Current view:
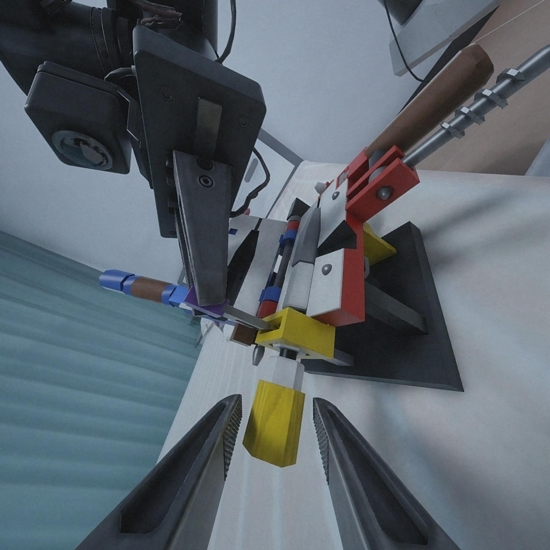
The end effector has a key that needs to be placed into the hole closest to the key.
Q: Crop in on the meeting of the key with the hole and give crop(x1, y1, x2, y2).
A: crop(150, 250, 300, 400)
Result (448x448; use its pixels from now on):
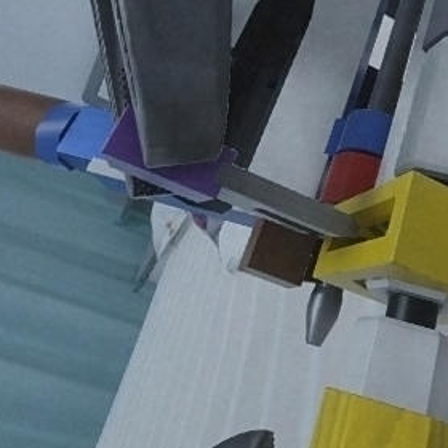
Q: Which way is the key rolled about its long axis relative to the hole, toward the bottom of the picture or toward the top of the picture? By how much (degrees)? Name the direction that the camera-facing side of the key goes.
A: down, 10 degrees
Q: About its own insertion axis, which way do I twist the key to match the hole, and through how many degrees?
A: Counterclockwise, through 10 degrees.
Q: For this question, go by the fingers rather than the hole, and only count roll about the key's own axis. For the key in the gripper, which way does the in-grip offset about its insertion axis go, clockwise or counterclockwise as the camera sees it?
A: clockwise
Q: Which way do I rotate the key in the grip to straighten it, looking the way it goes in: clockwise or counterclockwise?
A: counterclockwise
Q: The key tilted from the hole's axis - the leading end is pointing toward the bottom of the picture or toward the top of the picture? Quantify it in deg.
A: 0 degrees
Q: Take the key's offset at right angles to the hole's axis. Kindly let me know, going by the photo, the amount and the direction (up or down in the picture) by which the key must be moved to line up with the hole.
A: Up, 2.1 mm
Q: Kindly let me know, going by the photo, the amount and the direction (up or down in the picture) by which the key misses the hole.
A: Down, 2.1 mm
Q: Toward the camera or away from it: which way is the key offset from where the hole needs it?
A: Away
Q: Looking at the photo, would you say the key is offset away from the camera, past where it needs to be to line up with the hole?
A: Yes
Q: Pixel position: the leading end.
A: (338, 231)
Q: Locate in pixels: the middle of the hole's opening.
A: (357, 226)
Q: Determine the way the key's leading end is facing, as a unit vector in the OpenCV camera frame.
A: [0.85, 0.45, 0.27]
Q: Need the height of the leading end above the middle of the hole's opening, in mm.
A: 0.8 mm
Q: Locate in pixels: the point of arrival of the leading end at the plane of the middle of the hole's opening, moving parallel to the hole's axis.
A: (341, 232)
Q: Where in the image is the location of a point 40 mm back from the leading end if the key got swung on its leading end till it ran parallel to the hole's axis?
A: (130, 145)
